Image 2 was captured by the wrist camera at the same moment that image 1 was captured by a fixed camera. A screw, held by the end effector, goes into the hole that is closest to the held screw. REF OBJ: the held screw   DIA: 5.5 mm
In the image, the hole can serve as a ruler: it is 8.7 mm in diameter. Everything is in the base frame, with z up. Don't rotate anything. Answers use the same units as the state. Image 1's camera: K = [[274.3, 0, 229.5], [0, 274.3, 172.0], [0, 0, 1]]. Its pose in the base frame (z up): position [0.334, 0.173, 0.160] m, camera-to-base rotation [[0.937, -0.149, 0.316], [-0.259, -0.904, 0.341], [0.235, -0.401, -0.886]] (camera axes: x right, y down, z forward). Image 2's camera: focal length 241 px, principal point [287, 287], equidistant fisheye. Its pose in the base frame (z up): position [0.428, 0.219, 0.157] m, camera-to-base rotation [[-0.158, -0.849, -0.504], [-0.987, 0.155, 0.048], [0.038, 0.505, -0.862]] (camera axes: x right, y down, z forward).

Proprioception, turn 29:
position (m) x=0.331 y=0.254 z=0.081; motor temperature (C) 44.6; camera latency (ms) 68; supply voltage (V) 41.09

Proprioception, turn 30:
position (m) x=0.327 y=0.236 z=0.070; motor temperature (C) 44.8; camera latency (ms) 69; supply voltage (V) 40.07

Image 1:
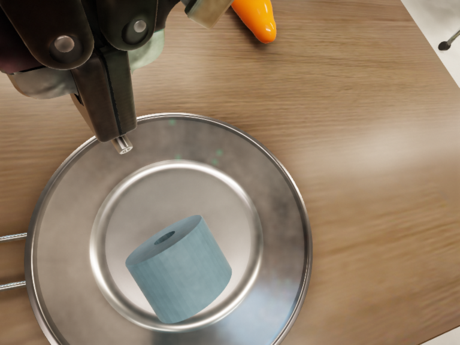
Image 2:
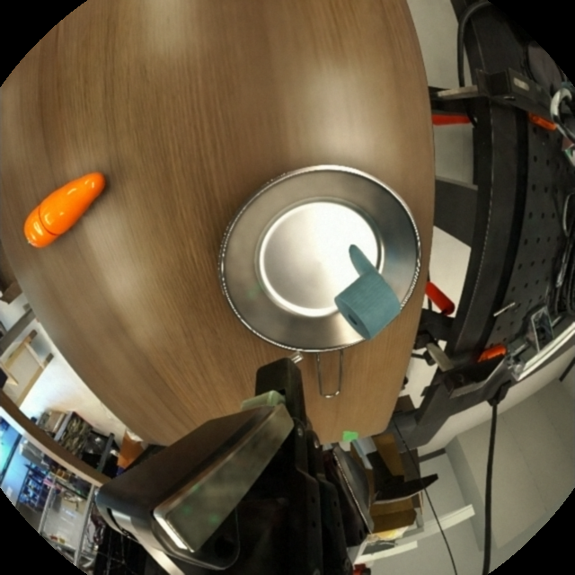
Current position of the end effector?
x=0.327 y=0.236 z=0.070
